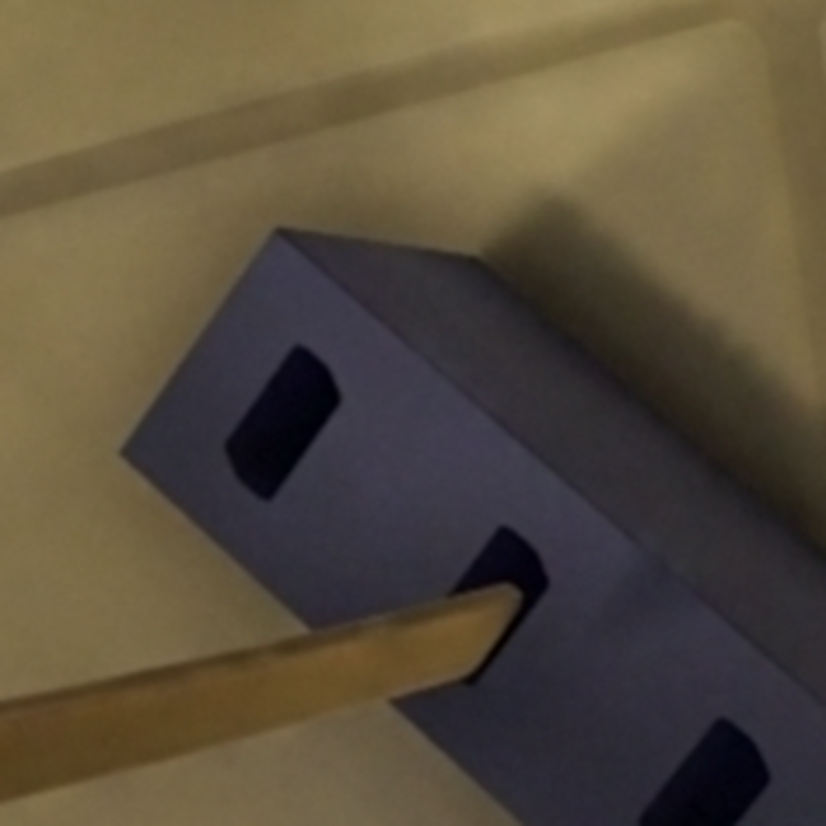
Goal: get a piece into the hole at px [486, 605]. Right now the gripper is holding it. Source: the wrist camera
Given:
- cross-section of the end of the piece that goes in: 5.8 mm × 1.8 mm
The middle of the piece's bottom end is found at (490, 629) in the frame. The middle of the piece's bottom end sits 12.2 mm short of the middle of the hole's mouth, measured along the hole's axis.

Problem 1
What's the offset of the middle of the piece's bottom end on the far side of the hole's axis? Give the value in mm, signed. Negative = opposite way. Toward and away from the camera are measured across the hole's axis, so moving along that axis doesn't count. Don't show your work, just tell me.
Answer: -6.2

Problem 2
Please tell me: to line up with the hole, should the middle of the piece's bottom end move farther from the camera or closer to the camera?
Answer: farther
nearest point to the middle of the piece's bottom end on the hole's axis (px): (382, 605)
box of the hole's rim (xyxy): [425, 527, 549, 684]
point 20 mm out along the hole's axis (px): (311, 604)
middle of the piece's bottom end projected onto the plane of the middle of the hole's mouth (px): (591, 628)
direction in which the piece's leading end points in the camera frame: [0.53, -0.12, 0.84]
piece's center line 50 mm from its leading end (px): (57, 706)

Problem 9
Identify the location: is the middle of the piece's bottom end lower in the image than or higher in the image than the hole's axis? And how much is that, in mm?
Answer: lower, 1.2 mm

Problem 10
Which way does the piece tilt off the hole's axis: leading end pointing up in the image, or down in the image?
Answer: up

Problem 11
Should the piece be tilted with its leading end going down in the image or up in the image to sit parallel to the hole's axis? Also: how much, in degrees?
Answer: down, 3.7 degrees

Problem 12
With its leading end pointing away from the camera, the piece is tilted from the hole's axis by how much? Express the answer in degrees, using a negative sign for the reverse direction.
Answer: 5.0

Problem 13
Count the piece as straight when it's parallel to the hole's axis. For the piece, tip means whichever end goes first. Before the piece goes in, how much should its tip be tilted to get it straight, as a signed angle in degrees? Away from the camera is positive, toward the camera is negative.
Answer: -5.0°

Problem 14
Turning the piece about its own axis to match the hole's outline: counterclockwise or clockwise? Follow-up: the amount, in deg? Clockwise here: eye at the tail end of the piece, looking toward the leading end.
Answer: clockwise, 1.6 degrees
